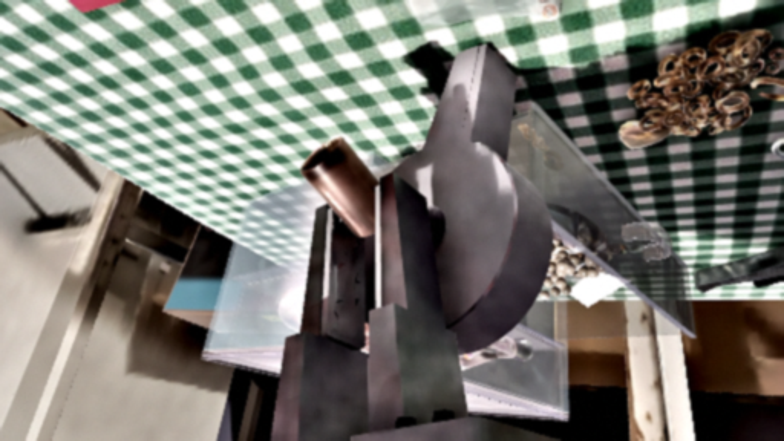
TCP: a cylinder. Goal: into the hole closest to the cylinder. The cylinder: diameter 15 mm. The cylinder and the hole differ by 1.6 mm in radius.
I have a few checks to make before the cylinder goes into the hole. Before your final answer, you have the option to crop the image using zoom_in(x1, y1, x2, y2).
zoom_in(290, 70, 510, 290)
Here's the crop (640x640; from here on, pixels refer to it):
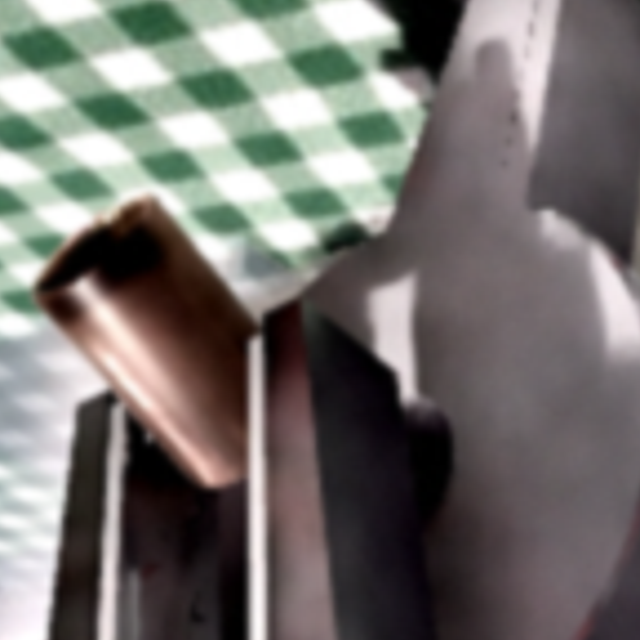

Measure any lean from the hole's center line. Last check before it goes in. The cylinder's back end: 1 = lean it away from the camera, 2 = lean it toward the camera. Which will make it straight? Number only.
2

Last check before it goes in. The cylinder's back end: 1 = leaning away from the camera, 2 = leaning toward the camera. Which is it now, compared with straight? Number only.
1

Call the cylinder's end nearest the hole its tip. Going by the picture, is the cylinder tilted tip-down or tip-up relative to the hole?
tip-down

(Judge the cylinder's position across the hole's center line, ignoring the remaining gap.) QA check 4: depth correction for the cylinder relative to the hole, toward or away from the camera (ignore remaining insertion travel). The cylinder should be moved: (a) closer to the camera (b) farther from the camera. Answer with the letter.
a

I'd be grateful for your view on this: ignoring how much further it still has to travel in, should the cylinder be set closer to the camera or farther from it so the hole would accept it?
closer

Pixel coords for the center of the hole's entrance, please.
(382, 476)

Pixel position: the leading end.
(254, 438)

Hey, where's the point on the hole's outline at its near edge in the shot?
(438, 507)

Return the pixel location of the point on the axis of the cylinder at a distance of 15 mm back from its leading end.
(162, 328)

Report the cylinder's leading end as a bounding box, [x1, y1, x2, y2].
[195, 385, 316, 493]

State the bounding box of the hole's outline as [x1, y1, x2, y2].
[316, 394, 453, 561]

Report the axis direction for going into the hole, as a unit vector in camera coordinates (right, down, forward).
[0.68, 0.38, 0.63]

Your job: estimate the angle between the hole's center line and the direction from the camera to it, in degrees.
47

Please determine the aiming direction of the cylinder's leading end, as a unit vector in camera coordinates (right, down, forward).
[0.58, 0.70, 0.42]

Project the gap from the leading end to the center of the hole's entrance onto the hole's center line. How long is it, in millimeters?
12.0 mm

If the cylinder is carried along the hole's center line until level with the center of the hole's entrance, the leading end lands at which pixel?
(334, 481)

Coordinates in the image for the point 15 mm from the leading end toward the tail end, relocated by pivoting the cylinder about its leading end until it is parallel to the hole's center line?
(143, 377)
